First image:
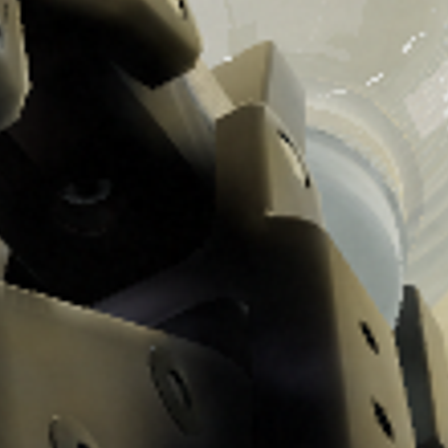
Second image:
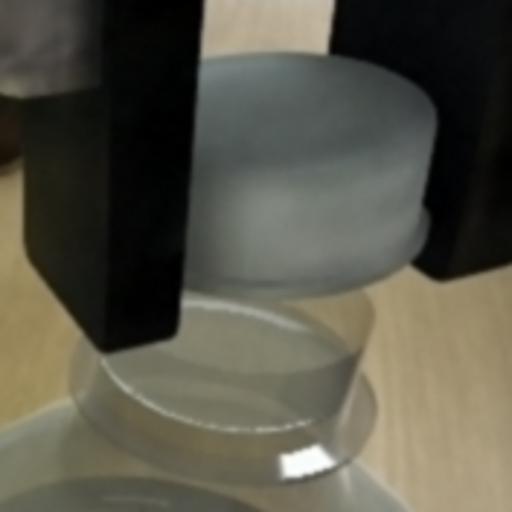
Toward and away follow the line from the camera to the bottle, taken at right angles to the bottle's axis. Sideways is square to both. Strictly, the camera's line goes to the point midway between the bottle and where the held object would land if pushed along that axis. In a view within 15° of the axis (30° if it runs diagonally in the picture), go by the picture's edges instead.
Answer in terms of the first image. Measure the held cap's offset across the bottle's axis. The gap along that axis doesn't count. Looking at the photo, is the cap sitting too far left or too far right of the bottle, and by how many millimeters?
Too far left, 2 mm
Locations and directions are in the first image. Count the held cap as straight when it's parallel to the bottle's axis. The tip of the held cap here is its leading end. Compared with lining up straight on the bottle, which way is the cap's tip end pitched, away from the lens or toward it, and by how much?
Toward the lens, 4.4°
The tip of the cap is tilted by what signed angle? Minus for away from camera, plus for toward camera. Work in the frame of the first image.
+4.4°
